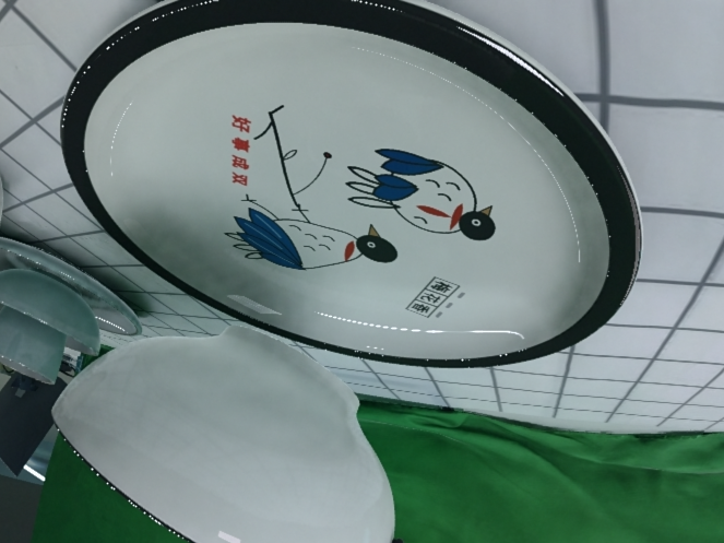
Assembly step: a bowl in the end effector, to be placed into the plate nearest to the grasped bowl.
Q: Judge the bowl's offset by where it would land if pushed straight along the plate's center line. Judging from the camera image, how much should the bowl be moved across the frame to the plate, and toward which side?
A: 1.0 mm toward the right
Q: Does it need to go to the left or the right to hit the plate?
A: right
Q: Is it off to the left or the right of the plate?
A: left
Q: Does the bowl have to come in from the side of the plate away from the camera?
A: Yes
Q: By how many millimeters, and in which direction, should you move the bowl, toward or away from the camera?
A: 13.0 mm toward the camera
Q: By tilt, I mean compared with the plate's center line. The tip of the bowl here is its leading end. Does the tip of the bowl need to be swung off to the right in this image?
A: No.
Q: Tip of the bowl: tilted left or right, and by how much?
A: Right by 13°
